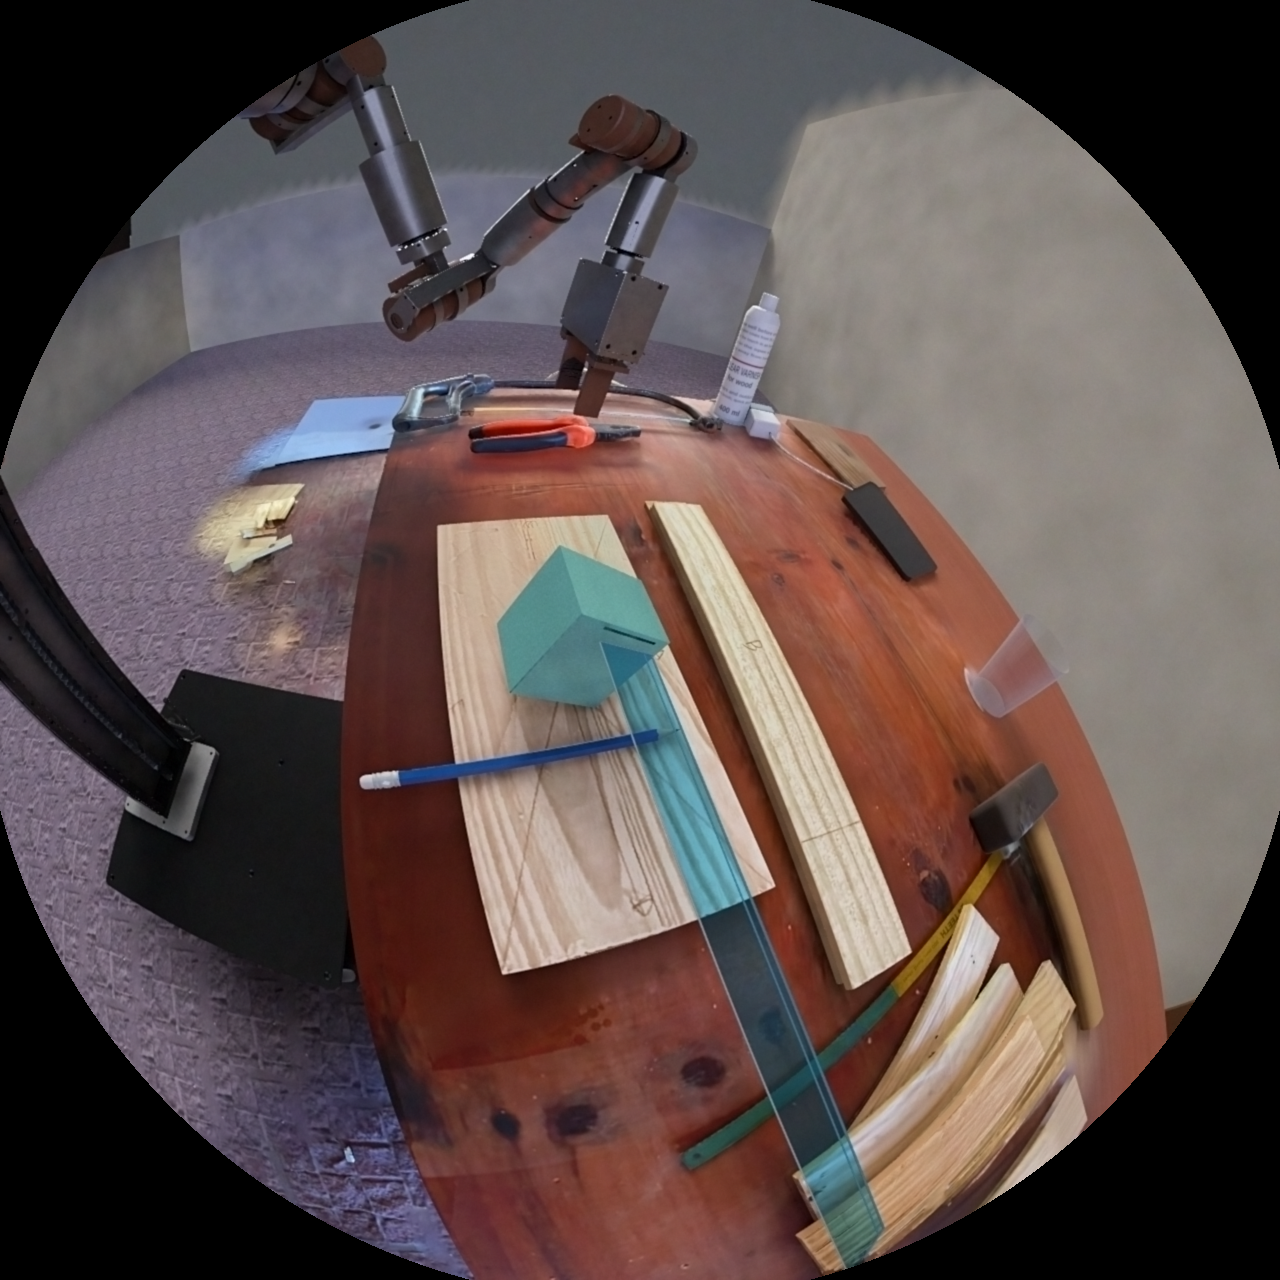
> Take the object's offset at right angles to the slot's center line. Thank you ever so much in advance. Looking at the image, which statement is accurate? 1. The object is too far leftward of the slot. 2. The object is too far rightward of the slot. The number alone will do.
1

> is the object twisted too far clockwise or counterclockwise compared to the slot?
counterclockwise

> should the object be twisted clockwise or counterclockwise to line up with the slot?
clockwise

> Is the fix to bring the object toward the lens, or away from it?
Toward the lens, 2.3 mm.

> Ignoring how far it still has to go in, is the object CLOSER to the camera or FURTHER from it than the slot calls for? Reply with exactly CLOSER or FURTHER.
FURTHER

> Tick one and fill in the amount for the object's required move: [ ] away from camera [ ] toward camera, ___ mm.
Toward camera, 2.3 mm
